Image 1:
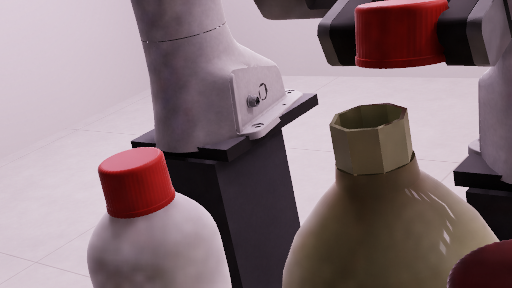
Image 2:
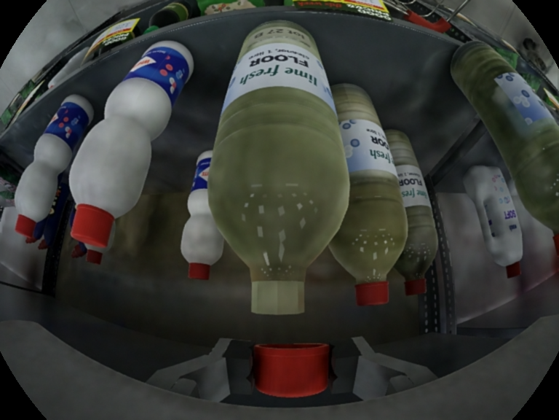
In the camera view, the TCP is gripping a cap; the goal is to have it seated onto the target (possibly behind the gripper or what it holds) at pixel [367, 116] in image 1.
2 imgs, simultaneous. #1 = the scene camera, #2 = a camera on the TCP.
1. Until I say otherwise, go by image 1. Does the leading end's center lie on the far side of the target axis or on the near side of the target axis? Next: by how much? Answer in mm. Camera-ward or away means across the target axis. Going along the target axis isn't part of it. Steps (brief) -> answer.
Image 1: leading end at (403, 61), target at (367, 116)
Image 2: leading end at (291, 346), target at (277, 312)
Let g be the gap along the axis, d the offset away from image 1's camera, and s the offset to the right in image 1
s ≈ 13.7 mm
In image 1 it looks 15.8 mm out along the axis: 0.94 g + 0.33 d - 0.01 s = 15.8
In image 2 it looks 5.8 mm across the axis (right is positive): -0.55 d + 0.83 s = 5.8
Solving: g = 13.4 mm, d = 10.1 mm
=> far side, 10.1 mm
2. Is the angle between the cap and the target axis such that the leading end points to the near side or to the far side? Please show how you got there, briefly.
Leading end at (403, 61)
10 mm back along its center line: (402, 30)
If it were straight, that would be at (399, 31)
The difference has a component of 0.9 px to the far side
At about 0.73 px/mm, that's 0.9 / 0.73 = 1.2 mm
Its back end leans asin(1.2 / 10) = 7° that way, so its leading end points to the near side
=> near side
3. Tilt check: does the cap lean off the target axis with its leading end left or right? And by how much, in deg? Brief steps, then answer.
Leading end at (403, 61)
10 mm back along its center line: (402, 30)
If it were straight, that would be at (399, 31)
The difference has a component of 2.5 px right
At about 3.2 px/mm, that's 2.5 / 3.2 = 0.8 mm
Its back end leans asin(0.8 / 10) = 5° that way, so its leading end points left
=> left, 5°
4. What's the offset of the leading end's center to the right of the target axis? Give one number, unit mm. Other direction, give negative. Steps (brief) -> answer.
Leading end at (403, 61), target at (367, 116)
Gap along the axis ≈ 13.4 mm
Pushed straight on, it lands at (408, 100)
Its miss has a component of 43.0 px right
Scale that way ≈ 3.14 px/mm
Offset = 43.0 / 3.14 = 13.7 mm
=> 13.7
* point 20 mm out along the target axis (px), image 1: (358, 56)
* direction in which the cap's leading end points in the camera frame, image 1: [0.10, 0.97, 0.23]
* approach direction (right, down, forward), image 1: [0.19, 0.92, 0.34]
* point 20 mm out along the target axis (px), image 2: (277, 351)
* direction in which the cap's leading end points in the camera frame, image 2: [0.01, -0.85, 0.53]
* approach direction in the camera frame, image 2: [0.00, -0.92, 0.39]
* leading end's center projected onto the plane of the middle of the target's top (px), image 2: (291, 315)
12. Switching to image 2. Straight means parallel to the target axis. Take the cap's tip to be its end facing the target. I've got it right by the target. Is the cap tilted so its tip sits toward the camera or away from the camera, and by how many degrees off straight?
Tip away from the camera, 9°
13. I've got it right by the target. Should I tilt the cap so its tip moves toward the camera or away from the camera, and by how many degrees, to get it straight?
Tip toward the camera, 9°
